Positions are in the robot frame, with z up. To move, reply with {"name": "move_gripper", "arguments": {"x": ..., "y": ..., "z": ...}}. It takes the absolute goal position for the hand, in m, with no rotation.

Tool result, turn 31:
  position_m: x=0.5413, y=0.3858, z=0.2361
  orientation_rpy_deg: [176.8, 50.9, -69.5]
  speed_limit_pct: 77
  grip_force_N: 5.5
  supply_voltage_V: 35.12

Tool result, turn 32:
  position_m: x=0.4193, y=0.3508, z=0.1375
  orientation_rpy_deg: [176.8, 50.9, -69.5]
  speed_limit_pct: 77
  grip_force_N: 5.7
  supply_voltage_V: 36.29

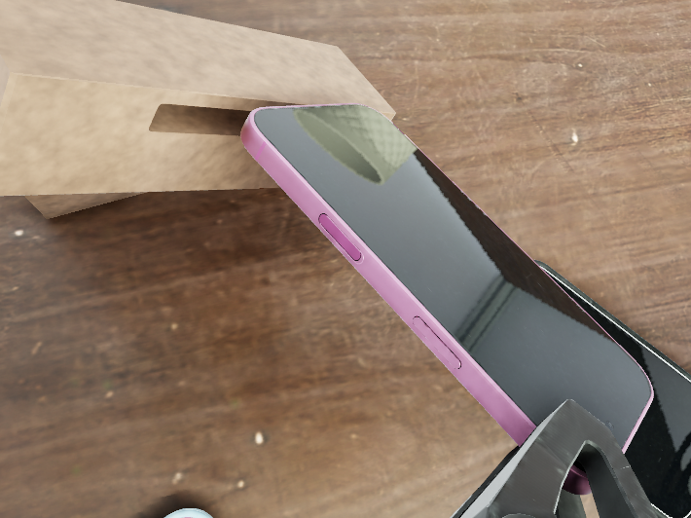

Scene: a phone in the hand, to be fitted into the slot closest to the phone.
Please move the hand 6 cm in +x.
{"name": "move_gripper", "arguments": {"x": 0.4793, "y": 0.3508, "z": 0.1375}}

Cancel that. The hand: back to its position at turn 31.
{"name": "move_gripper", "arguments": {"x": 0.5413, "y": 0.3858, "z": 0.2361}}
